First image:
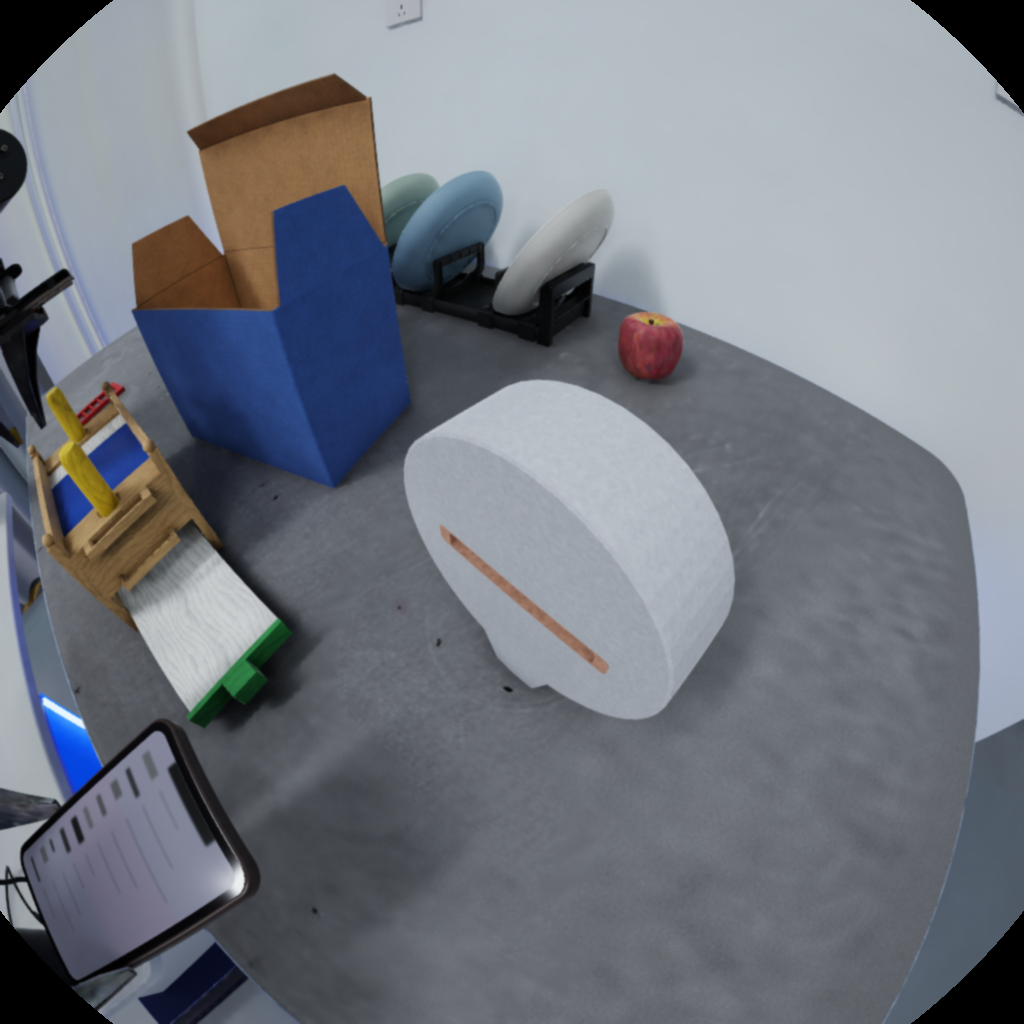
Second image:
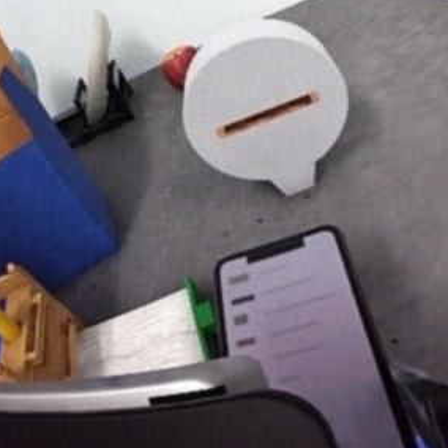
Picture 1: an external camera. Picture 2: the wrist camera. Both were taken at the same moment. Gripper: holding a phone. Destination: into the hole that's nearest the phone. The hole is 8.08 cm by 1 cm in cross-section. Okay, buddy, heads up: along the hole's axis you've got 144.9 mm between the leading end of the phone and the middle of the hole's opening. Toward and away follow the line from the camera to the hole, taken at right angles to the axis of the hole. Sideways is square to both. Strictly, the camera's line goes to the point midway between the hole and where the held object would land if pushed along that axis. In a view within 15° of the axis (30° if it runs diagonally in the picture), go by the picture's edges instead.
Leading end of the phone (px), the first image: (211, 793)
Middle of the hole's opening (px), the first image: (516, 595)
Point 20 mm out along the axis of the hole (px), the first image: (480, 627)
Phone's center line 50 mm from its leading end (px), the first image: (141, 848)
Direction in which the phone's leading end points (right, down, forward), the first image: [0.71, -0.59, 0.38]
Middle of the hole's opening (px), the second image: (267, 115)
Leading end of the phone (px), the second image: (275, 243)
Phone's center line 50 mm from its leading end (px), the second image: (290, 317)
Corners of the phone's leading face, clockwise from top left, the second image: (219, 256), (329, 220), (332, 228), (224, 263)
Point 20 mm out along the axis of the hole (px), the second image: (270, 127)
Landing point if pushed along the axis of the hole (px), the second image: (249, 117)
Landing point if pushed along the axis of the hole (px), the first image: (490, 568)
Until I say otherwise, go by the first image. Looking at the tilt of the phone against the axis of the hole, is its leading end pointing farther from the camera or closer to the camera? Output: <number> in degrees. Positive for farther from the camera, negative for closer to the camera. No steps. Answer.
-5
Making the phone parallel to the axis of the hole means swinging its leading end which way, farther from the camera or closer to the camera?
Farther
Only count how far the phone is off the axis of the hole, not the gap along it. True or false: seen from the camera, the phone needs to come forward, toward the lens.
True
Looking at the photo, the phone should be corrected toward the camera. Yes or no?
Yes
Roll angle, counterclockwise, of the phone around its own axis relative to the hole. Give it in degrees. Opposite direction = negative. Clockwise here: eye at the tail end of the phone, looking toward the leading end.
0
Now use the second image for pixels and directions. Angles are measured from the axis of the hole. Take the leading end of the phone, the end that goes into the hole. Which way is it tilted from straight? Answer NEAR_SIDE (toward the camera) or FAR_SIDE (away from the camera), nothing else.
NEAR_SIDE
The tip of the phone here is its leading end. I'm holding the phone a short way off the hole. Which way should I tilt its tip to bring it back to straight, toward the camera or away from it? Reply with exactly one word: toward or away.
away
